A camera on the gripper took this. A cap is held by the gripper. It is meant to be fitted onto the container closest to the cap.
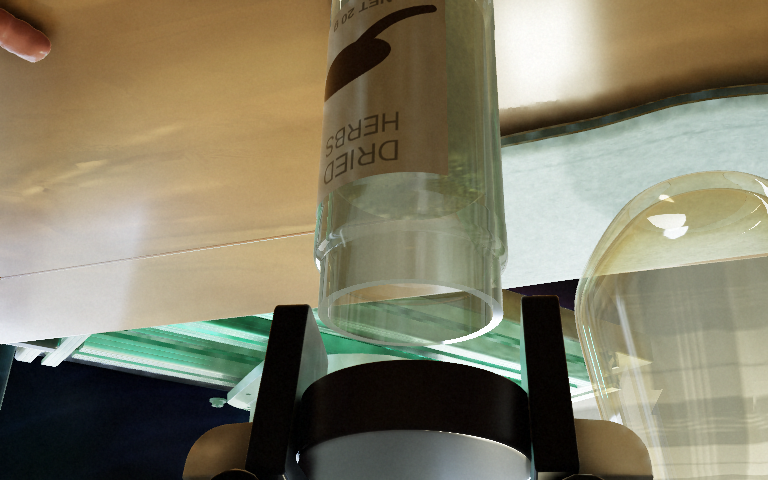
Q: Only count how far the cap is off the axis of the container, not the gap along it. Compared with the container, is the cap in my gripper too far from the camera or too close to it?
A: It's too close to the camera.
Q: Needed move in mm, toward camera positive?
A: -3.3 mm
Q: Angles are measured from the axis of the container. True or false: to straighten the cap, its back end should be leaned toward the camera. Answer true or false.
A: false
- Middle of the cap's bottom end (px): (415,408)
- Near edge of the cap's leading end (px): (416,358)
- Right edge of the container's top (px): (503,317)
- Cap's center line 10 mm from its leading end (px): (415,460)
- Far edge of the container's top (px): (410,346)
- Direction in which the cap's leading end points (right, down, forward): [0.03, -0.82, 0.57]
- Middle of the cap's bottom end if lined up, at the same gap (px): (409,412)
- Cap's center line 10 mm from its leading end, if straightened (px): (415,462)
